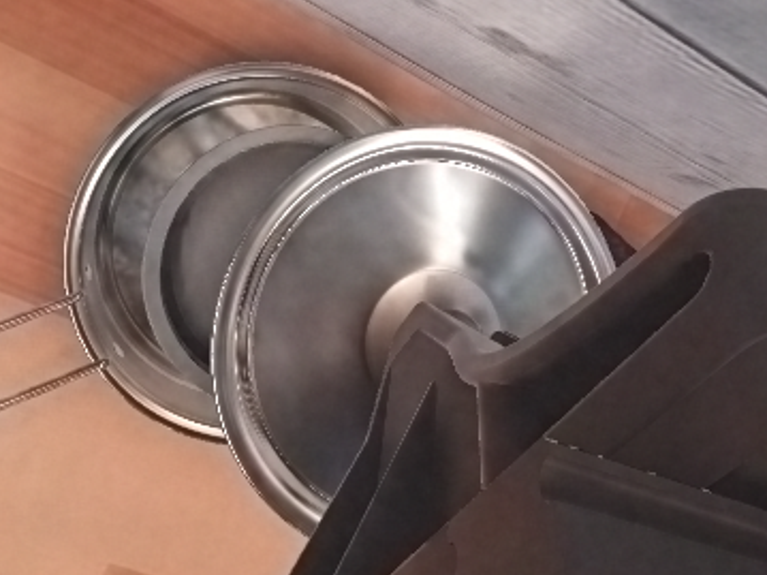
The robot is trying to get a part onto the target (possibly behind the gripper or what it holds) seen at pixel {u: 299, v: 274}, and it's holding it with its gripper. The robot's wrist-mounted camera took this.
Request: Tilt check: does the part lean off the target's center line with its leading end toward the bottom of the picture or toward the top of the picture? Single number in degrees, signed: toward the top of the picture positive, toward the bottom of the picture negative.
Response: -5
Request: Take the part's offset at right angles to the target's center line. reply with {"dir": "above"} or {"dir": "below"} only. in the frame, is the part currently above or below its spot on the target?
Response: {"dir": "below"}
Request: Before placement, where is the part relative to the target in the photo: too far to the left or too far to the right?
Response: It's too far to the right.
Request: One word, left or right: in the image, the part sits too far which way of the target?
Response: right
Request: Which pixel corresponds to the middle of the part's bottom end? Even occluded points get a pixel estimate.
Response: (429, 338)
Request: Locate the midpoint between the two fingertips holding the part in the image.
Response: (448, 330)
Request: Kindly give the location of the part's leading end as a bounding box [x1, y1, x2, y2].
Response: [239, 152, 595, 529]
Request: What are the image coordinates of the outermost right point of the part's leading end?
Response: (595, 325)
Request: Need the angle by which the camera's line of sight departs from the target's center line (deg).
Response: 15
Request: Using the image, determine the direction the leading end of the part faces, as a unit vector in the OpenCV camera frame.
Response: [-0.26, 0.04, 0.96]
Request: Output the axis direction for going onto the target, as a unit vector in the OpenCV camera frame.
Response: [-0.30, -0.05, 0.95]
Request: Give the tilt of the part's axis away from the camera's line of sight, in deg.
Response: 21
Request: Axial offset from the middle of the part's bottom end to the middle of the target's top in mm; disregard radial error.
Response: Hard to tell when looking along the axis: about 0 to 16 mm. A side view would settle it.
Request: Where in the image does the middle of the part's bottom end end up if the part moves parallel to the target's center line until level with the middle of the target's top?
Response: (416, 329)
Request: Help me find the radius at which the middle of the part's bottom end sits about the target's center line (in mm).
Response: 31.2
